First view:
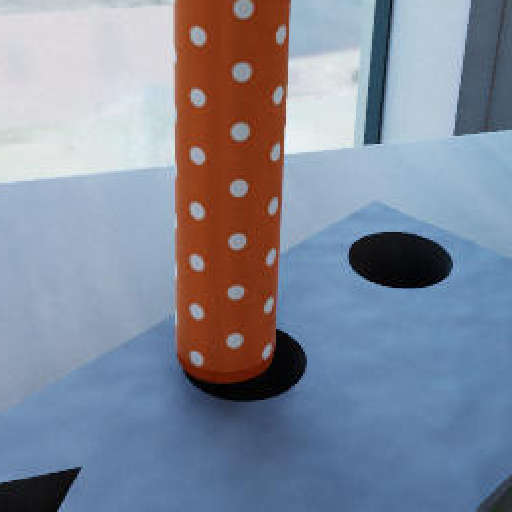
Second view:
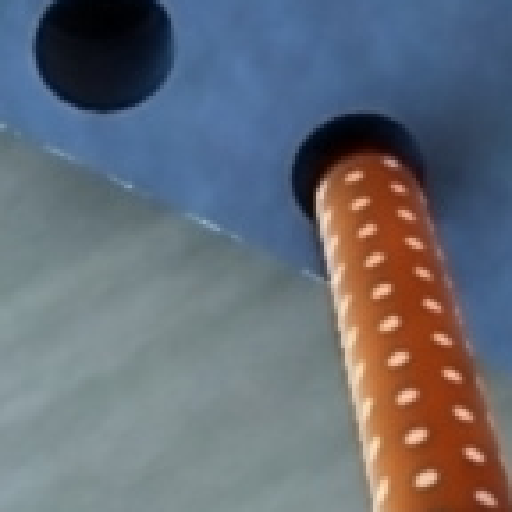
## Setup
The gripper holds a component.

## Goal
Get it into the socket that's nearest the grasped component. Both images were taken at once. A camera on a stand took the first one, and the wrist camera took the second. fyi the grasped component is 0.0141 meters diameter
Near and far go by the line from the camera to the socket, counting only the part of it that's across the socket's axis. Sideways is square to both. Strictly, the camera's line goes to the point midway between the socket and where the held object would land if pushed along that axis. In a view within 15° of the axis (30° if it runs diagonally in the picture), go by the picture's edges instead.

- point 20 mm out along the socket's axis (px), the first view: [246, 243]
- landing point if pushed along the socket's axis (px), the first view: [225, 362]
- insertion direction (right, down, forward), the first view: [-0.05, 0.86, 0.51]
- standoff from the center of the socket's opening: 1 mm
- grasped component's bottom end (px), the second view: [367, 195]
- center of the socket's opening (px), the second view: [358, 175]
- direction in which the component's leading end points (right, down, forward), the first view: [-0.06, 0.89, 0.46]
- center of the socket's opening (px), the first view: [244, 360]
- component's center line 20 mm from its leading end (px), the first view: [227, 235]
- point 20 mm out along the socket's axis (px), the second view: [384, 244]
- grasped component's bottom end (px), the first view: [225, 357]
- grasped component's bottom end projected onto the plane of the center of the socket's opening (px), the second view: [365, 192]
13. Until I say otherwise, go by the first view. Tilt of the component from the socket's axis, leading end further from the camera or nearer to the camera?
nearer
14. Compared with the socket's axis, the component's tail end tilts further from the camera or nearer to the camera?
further
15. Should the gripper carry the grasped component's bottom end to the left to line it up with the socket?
no
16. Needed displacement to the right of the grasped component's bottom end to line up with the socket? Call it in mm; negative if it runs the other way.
3
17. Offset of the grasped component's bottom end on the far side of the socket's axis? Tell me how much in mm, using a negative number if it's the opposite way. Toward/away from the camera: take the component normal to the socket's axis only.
0
